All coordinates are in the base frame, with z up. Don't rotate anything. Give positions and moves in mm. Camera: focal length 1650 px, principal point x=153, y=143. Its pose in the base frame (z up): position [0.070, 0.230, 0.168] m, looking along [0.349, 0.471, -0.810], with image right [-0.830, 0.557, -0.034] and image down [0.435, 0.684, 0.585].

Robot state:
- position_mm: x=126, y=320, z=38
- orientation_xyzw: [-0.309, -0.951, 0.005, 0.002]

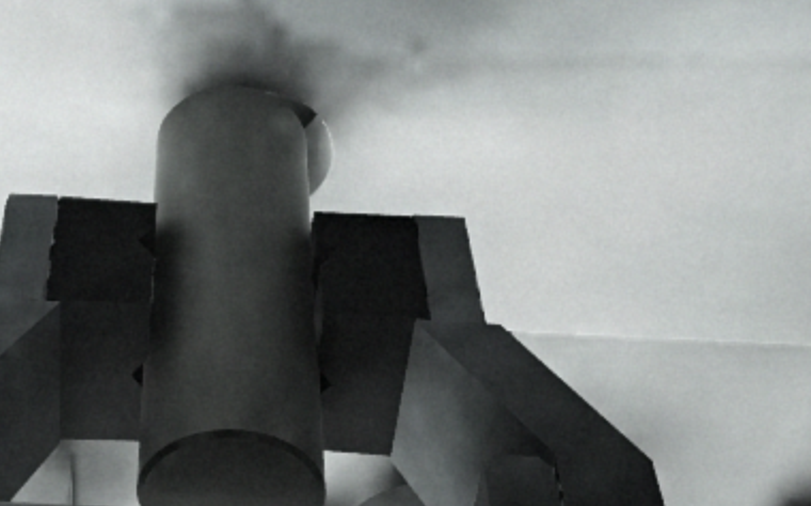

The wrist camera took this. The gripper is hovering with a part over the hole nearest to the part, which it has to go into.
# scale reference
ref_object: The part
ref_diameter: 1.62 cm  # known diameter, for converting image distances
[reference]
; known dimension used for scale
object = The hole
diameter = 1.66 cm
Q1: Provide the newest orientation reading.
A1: [-0.309, -0.951, 0.005, 0.002]
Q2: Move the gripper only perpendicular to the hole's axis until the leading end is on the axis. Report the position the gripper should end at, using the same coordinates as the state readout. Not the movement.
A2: x=125, y=324, z=38
